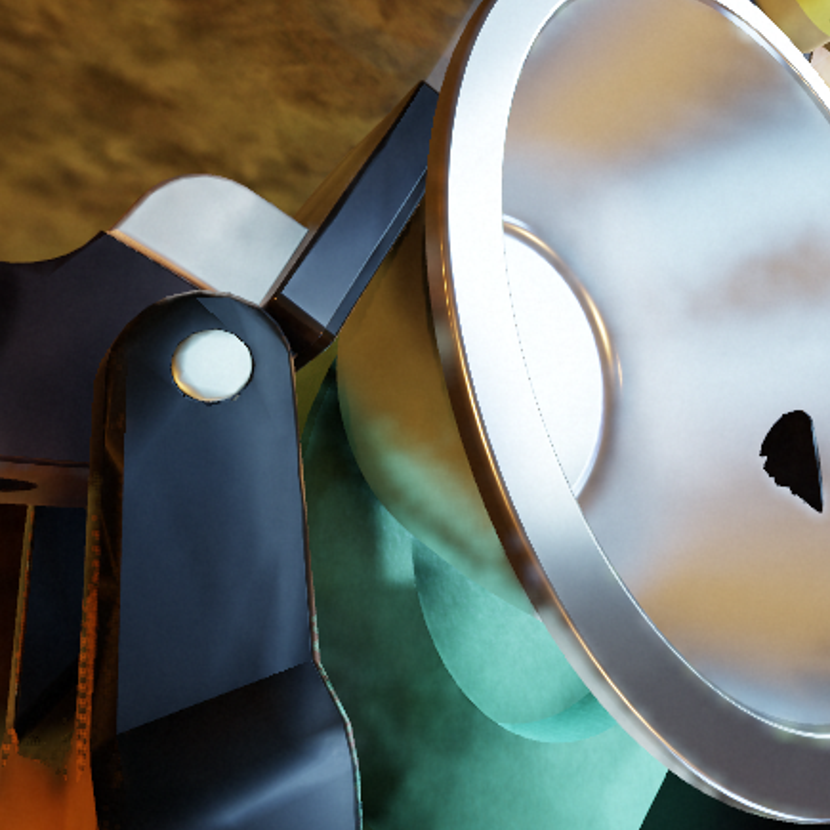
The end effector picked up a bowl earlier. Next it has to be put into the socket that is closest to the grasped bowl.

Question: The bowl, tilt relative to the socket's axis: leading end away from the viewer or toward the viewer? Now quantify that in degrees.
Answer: 0 deg

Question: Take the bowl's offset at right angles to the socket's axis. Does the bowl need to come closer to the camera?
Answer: No.
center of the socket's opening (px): [577, 505]
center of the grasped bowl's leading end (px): [494, 370]
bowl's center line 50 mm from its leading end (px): [731, 303]
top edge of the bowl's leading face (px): [477, 216]
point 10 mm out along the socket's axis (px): [617, 505]
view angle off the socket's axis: 42 deg

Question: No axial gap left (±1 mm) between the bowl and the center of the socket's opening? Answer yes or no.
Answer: yes
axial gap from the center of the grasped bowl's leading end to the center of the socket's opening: 0 mm
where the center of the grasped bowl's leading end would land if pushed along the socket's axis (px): [493, 370]
